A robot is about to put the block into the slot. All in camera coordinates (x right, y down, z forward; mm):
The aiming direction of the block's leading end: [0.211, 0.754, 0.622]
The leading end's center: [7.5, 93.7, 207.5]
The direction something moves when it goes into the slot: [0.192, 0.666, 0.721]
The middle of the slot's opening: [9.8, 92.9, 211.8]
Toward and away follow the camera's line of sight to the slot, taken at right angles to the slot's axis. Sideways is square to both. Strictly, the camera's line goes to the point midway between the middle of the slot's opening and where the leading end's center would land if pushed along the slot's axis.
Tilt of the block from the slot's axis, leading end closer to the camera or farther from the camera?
Closer

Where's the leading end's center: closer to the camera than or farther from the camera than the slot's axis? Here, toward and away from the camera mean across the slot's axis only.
Closer

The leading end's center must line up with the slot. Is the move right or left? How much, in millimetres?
Right, 3.1 mm
